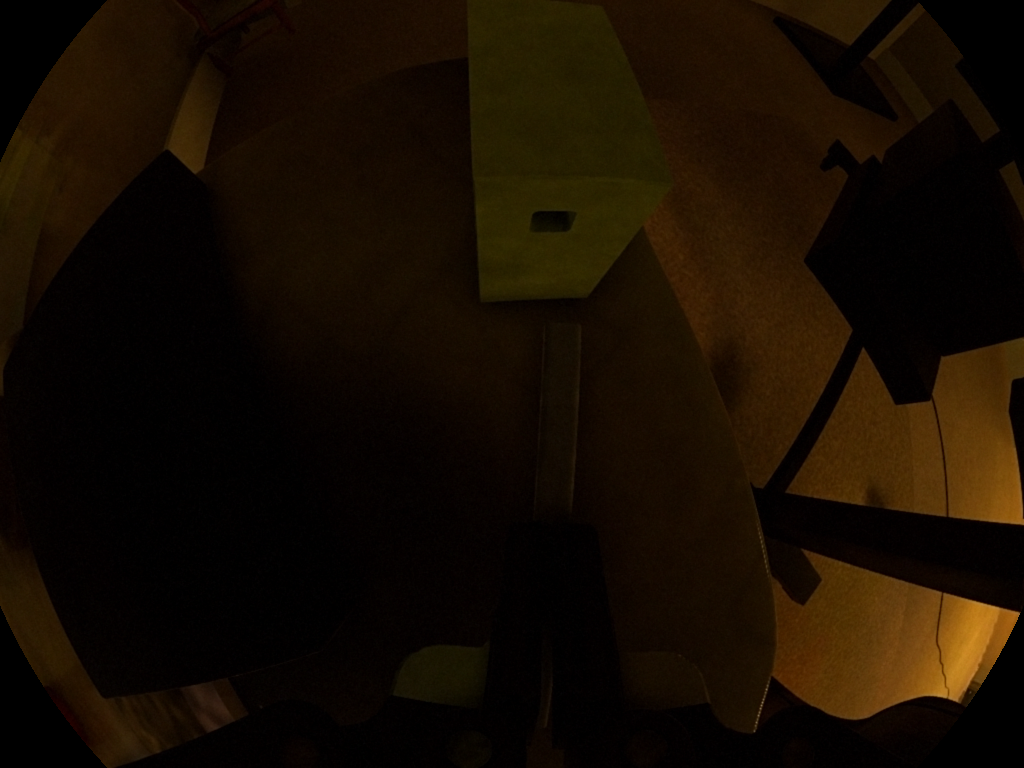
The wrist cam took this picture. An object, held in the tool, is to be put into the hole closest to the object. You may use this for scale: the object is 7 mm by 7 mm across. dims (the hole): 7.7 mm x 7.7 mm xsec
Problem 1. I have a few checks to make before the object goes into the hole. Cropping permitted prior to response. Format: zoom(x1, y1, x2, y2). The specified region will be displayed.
zoom(360, 60, 780, 480)
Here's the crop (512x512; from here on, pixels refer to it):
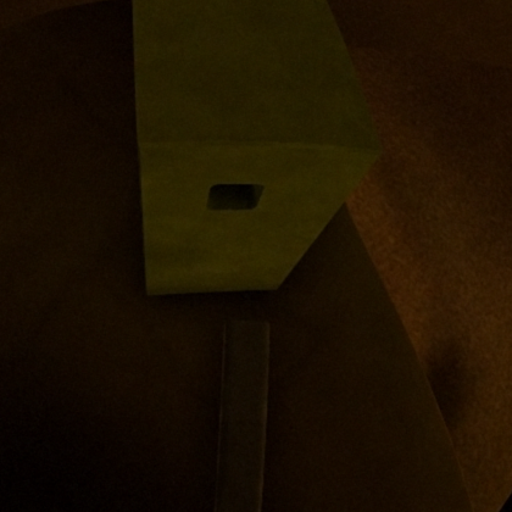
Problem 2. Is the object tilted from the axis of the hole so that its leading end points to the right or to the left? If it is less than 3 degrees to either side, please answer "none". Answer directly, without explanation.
Right
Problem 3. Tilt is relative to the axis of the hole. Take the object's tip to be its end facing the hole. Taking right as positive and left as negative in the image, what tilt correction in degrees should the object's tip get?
-8°
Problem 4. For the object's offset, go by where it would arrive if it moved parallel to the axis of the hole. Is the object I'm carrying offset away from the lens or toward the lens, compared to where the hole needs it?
It's offset away from the lens.
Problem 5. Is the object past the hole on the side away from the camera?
Yes
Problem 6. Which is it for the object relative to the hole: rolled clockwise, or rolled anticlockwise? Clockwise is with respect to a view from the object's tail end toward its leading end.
Anticlockwise
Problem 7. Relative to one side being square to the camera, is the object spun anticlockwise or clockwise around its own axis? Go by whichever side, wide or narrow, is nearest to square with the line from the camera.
Clockwise
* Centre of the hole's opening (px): [234, 197]
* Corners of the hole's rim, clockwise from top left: [210, 184], [266, 184], [255, 209], [205, 210]
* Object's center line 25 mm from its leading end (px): [238, 480]
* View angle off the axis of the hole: 61 degrees
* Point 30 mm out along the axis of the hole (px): [257, 406]
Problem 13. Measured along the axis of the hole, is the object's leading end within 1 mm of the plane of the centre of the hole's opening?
No
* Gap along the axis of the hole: 15.9 mm
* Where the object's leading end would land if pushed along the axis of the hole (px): [236, 237]
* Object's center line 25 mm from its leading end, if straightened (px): [260, 480]
